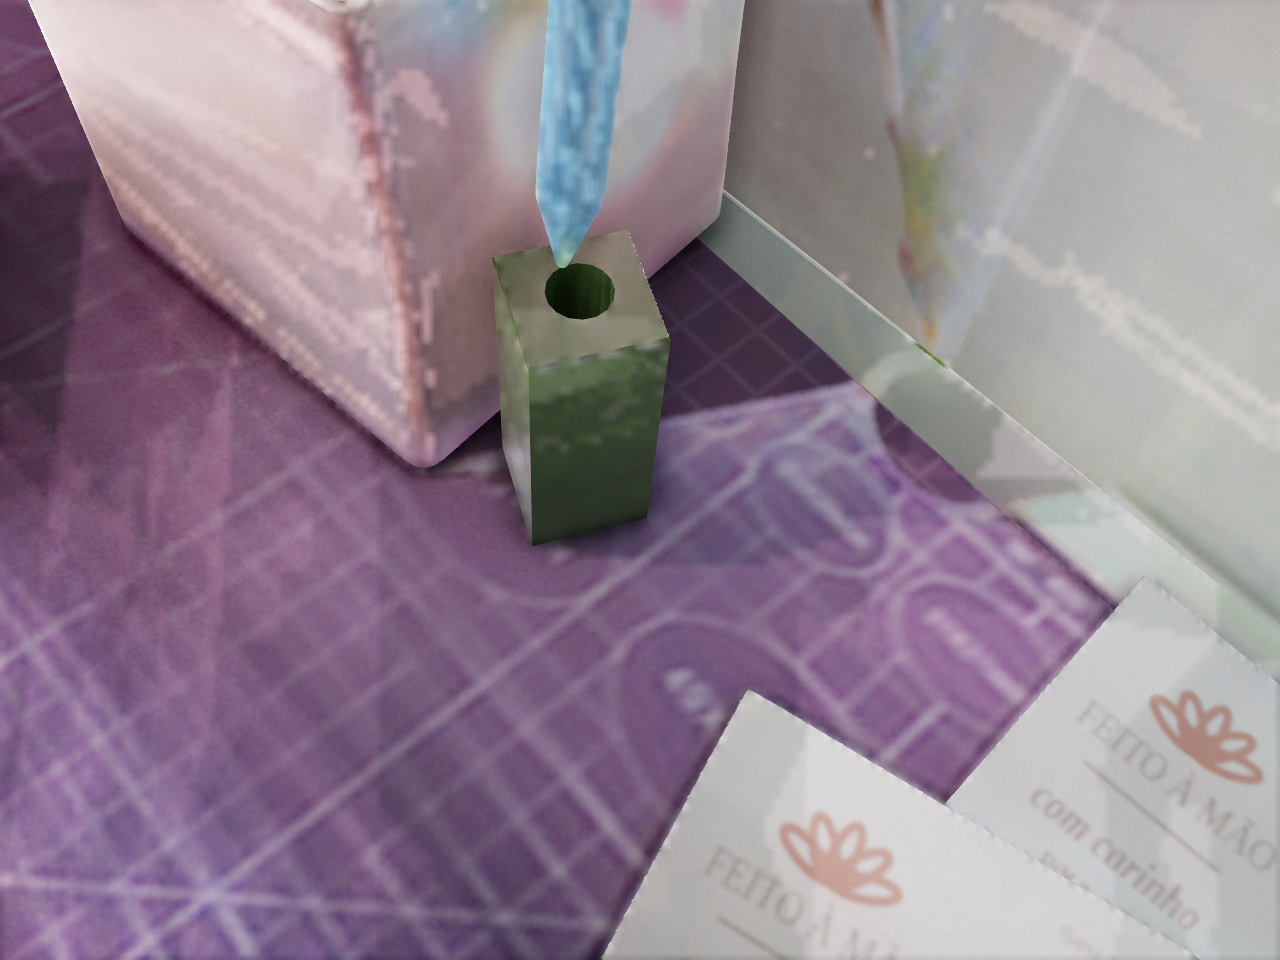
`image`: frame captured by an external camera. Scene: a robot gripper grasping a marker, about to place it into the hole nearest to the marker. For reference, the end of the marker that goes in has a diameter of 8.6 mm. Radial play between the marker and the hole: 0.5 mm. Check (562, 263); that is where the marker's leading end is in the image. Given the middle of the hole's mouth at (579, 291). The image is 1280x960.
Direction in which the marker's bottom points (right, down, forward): [-0.12, 0.46, 0.88]
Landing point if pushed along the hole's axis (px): (561, 286)
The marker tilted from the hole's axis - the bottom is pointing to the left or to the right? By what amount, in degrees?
3.2 degrees left
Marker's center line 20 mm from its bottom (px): (572, 164)
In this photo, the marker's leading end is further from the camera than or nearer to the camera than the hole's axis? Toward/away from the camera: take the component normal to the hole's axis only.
Further
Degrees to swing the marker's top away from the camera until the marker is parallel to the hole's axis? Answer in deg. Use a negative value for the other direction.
2.0
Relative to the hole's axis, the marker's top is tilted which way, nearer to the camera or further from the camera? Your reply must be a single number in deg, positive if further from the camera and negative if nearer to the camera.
-2.0
